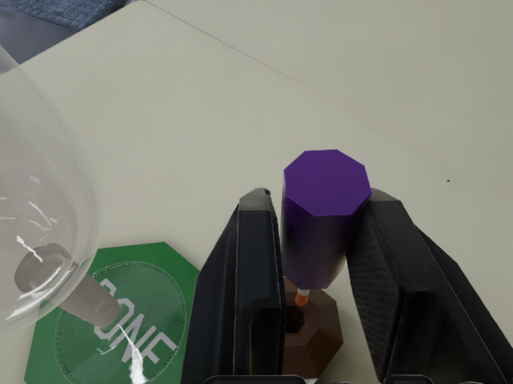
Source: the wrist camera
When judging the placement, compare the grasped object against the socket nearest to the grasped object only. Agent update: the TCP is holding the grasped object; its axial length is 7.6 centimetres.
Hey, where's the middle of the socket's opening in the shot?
[291, 318]
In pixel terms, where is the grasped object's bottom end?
[300, 302]
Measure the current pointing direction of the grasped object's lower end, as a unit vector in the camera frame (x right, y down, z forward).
[0.02, 0.58, 0.81]
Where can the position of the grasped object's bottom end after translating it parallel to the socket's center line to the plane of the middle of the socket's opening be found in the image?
[298, 314]
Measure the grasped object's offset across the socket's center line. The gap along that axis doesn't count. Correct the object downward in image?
Yes
